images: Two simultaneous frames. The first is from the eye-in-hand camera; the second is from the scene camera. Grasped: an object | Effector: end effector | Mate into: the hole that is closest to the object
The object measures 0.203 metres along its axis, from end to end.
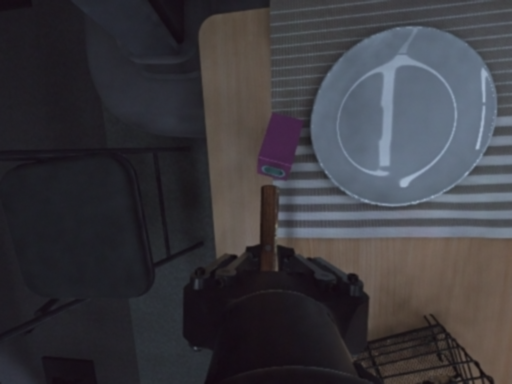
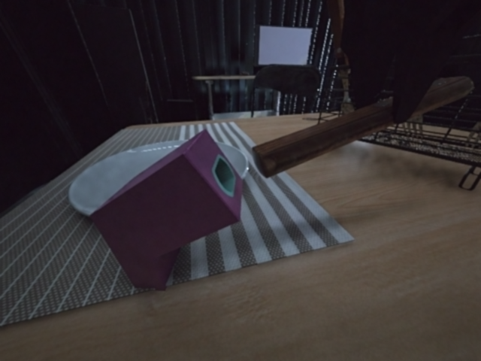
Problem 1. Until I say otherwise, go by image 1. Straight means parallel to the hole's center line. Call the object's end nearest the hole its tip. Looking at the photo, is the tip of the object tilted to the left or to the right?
To the left.

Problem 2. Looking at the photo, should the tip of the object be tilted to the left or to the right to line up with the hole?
To the right.

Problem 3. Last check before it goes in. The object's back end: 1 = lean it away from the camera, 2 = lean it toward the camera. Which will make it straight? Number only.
2

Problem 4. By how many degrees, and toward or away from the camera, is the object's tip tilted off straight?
14 degrees, toward the camera.

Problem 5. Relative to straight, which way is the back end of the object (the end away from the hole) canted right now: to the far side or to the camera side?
Far side

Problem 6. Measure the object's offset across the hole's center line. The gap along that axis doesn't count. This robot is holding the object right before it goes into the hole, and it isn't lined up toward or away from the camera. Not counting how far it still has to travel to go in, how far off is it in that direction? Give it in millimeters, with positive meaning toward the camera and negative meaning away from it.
-2.9 mm

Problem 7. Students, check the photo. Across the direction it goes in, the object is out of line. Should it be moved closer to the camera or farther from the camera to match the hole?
Closer

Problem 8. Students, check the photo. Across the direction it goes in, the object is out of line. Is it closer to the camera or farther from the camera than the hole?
Farther
